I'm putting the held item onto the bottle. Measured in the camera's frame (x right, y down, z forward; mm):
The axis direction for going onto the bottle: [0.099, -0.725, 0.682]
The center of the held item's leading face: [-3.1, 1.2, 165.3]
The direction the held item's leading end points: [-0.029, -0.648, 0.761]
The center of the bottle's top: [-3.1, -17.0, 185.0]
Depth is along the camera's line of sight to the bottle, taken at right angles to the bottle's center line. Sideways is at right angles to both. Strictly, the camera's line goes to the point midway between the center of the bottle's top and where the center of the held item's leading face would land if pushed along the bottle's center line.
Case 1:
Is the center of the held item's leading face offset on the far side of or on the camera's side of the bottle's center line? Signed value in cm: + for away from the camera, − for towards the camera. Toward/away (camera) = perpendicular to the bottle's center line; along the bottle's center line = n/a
-0.22

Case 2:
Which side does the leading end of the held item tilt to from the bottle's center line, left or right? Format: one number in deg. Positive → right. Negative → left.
-6

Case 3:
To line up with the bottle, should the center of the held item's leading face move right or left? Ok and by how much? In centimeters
left, 0.24 cm

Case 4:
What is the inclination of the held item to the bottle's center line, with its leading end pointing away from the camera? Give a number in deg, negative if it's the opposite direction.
7
